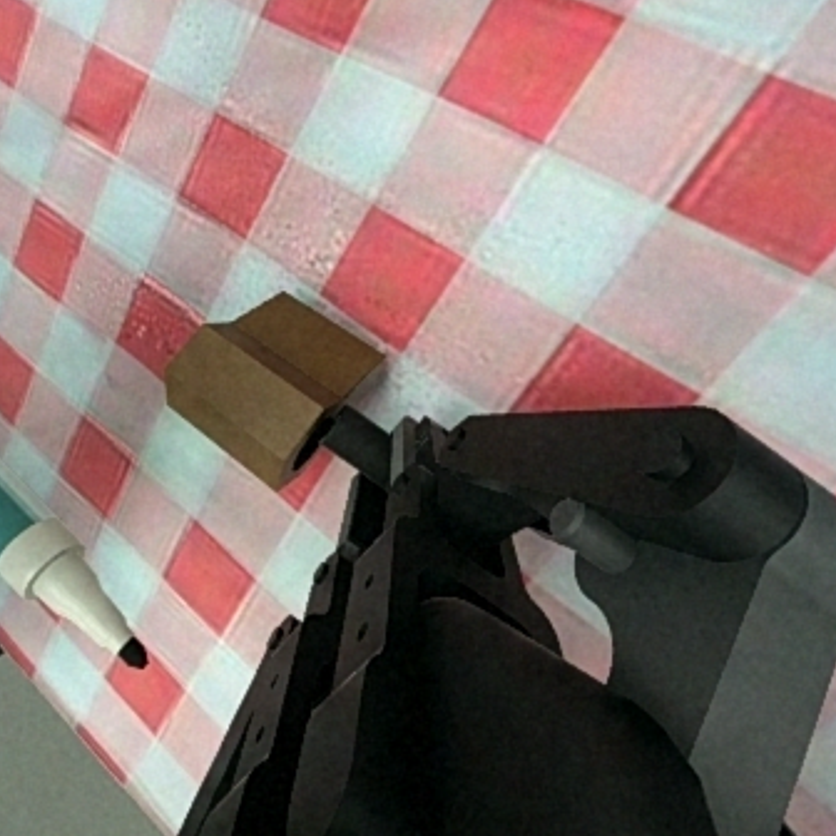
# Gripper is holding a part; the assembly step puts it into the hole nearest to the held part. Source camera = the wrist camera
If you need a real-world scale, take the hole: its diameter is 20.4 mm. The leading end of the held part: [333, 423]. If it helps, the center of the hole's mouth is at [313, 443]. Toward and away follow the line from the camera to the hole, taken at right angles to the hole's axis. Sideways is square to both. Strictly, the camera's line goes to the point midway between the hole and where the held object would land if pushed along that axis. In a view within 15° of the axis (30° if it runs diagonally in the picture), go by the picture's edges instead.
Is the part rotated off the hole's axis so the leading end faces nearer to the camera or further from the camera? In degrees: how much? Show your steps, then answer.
If it were straight, the part would be seen about 78° from end-on
It's seen about 95° from end-on
Its back end leans 95 - 78 = 17° further from the camera, so its leading end points nearer to the camera
Final answer: nearer, 17 degrees

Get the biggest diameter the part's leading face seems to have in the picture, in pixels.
50 px

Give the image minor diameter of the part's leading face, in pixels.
4 px

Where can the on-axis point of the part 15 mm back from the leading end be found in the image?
[373, 451]

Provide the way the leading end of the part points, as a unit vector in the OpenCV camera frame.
[-0.82, -0.58, 0.01]

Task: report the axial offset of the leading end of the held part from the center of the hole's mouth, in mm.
2.5 mm

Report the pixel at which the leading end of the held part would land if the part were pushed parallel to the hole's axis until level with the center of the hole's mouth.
[326, 418]

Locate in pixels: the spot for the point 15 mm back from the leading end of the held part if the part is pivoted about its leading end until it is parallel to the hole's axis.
[374, 452]

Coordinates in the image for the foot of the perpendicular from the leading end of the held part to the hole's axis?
[319, 448]
